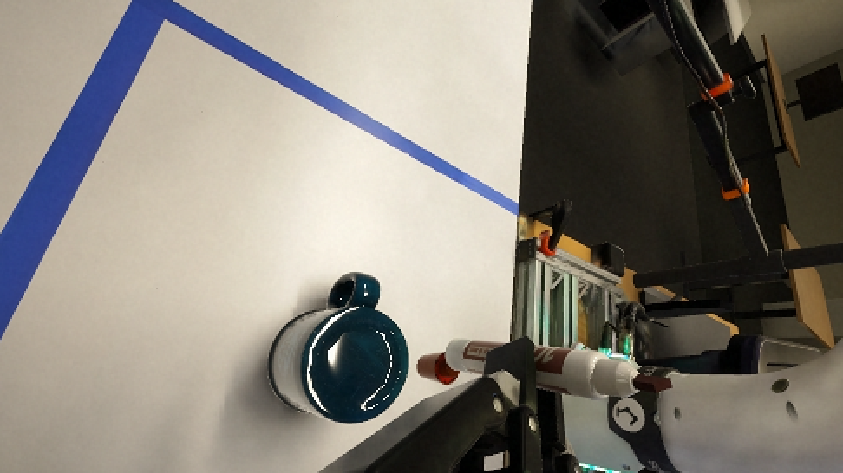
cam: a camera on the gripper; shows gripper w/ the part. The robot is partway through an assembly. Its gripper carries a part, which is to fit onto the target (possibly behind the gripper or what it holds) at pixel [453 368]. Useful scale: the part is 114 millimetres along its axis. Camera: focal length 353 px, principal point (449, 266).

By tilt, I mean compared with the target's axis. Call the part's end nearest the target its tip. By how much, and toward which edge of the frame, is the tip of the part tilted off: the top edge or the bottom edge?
4° toward the top edge
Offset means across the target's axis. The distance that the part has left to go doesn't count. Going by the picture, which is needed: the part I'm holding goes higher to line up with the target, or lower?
lower
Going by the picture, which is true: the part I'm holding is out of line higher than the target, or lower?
higher
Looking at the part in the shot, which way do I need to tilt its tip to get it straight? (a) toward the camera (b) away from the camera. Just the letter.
a
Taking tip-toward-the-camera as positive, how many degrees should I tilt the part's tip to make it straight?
5 degrees
